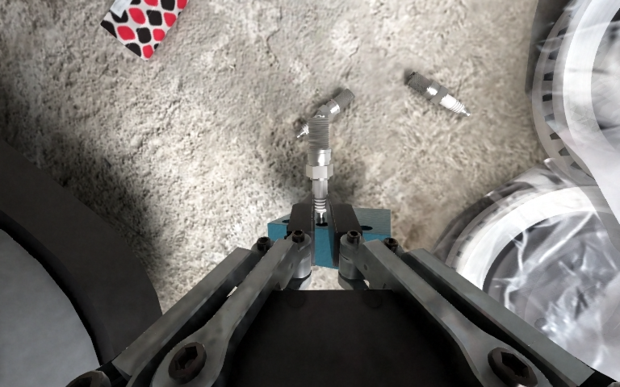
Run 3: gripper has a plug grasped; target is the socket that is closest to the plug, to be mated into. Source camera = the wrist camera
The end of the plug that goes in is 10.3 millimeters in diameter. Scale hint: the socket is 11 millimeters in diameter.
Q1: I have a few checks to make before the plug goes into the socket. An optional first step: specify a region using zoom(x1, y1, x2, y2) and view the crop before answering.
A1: zoom(290, 140, 390, 240)
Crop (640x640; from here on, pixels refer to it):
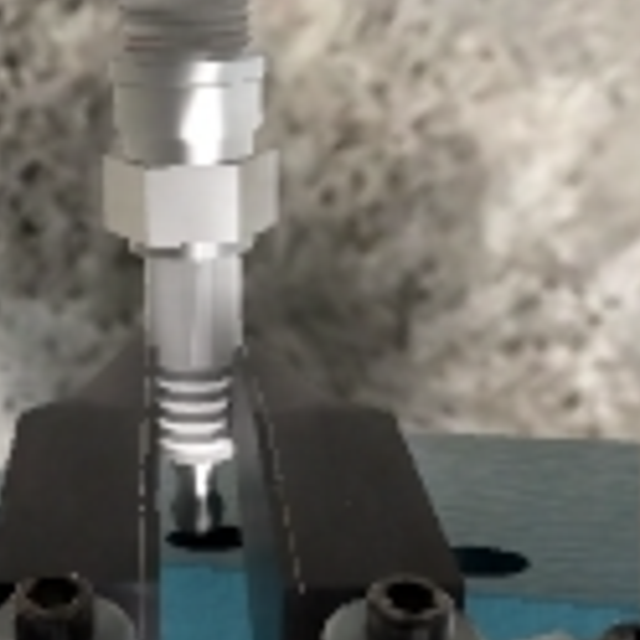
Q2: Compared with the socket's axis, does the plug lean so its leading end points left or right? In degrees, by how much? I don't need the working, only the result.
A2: 0 deg
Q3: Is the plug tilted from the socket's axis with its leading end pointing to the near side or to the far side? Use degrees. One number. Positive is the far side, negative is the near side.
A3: +13
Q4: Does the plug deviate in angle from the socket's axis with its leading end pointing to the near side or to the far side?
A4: Far side
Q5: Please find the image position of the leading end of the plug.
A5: [198, 521]
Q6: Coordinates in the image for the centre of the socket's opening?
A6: [212, 537]
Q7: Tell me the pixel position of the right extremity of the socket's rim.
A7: [259, 536]
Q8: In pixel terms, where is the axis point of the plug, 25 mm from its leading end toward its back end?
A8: [193, 322]
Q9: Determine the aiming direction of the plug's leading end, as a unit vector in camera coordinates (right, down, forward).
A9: [0.04, 0.94, 0.33]
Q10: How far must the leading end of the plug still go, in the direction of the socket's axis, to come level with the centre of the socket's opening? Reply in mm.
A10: 2 mm
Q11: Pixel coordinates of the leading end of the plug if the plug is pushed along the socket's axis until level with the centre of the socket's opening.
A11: [198, 538]
